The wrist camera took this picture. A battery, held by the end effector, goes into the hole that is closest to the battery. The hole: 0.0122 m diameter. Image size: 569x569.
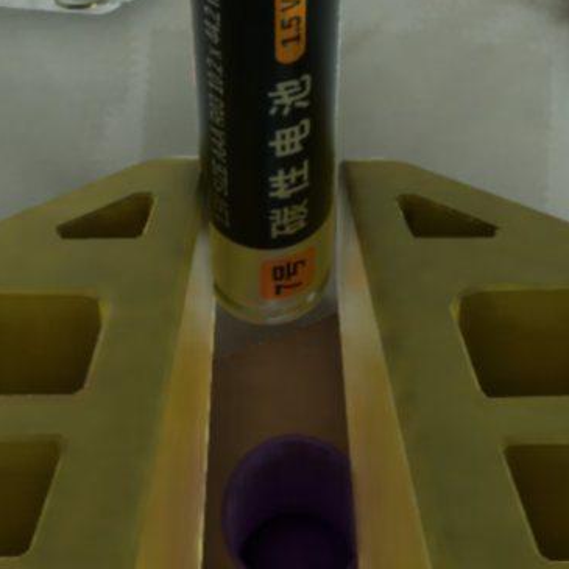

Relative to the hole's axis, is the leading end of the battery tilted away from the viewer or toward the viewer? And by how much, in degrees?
1° toward

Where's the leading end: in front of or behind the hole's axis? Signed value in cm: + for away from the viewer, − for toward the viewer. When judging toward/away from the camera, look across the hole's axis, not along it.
0.76

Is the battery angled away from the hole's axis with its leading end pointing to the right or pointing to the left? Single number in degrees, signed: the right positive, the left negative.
0

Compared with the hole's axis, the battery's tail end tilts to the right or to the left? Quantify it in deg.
0°
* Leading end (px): (268, 276)
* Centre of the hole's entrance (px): (295, 512)
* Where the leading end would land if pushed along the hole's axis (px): (273, 424)
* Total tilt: 1°
